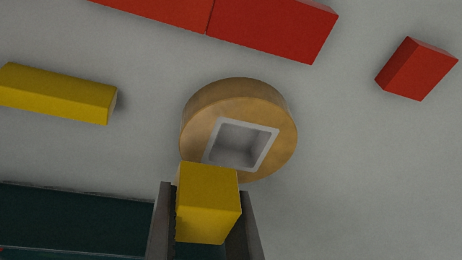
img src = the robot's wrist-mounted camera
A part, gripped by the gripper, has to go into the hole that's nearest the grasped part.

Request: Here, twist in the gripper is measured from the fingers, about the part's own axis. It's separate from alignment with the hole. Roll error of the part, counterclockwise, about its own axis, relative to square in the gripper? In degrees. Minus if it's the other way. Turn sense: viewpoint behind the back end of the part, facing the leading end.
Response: 0

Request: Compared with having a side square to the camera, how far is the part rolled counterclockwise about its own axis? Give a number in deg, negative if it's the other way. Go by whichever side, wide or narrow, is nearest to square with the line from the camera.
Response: -16

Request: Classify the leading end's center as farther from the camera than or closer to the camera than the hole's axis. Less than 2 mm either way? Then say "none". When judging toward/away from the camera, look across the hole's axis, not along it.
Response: Closer

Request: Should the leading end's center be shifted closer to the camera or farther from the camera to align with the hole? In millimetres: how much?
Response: 4.2 mm farther

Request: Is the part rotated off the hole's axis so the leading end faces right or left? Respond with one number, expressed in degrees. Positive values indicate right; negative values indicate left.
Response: -1

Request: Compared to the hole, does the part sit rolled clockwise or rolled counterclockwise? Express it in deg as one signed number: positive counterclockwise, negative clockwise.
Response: 0
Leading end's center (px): (201, 181)
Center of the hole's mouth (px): (238, 147)
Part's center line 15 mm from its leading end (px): (202, 206)
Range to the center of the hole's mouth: 17.7 cm
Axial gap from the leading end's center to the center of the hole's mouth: 28.3 mm
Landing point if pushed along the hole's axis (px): (201, 144)
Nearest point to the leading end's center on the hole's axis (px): (243, 183)
